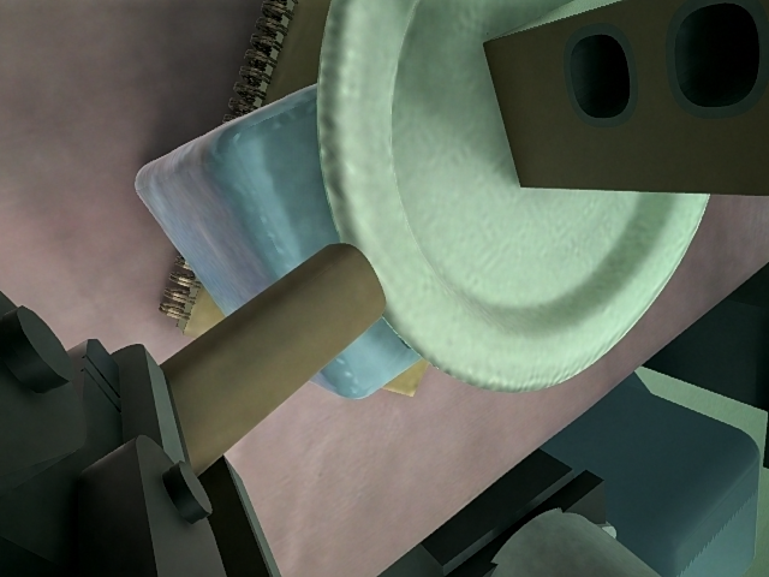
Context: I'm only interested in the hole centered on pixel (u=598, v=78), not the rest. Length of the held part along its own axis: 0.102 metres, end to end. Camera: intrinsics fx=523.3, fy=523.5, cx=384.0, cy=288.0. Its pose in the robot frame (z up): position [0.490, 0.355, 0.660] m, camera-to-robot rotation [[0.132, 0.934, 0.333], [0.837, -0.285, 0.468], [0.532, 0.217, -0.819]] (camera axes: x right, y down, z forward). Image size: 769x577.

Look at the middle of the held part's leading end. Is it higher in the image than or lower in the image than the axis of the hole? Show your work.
Leading end at x=360, y=277, hole at x=598, y=78
Gap along the axis ≈ 86.9 mm
Pushed straight in, it lands at x=623, y=113
Its miss has a component of 42.9 px toward the bottom of the picture
Scale that way ≈ 3.82 px/mm
Offset = 42.9 / 3.82 = 11.2 mm
Final answer: Lower
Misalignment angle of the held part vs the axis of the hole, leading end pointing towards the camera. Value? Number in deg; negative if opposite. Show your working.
If it were straight, the held part would be seen about 70° from end-on
It's seen about 63° from end-on
Its tail end leans 70 - 63 = 7° nearer to the camera, so its leading end points further from the camera
Final answer: -7
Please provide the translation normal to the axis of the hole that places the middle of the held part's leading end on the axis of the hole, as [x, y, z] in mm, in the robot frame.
[-9.5, -2.4, -5.7]
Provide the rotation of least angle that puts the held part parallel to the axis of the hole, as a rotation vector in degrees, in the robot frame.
[9, 2, -2]
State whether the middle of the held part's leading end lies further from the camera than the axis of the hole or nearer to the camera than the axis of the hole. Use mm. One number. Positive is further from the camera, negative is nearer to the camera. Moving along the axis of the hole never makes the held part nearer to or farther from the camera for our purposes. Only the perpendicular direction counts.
-1.6
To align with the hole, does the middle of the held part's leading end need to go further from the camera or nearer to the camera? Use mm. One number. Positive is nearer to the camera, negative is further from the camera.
-1.6
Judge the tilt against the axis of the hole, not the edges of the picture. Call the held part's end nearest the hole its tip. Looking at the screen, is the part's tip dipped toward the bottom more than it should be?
No
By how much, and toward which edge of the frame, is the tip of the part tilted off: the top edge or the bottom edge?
5° toward the top edge
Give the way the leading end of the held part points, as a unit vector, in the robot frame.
[-0.27, 0.95, -0.16]
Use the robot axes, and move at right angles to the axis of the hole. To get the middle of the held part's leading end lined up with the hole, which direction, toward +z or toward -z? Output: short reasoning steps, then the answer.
Move toward the bottom of the picture ≈ -11.2 mm, along [0.90, 0.22, 0.38]
Move further from the camera ≈ 1.6 mm, along [0.37, 0.09, -0.93]
z: -11.2 × 0.38 + 1.6 × -0.93 = -5.7 mm
Final answer: -z
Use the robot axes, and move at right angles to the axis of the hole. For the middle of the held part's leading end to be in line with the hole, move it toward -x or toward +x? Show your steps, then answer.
Move toward the bottom of the picture ≈ -11.2 mm, along [0.90, 0.22, 0.38]
Move further from the camera ≈ 1.6 mm, along [0.37, 0.09, -0.93]
x: -11.2 × 0.9 + 1.6 × 0.37 = -9.5 mm
Final answer: -x
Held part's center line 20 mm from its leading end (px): x=283, y=337
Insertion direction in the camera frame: [0.78, -0.50, 0.37]
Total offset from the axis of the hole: 11.3 mm
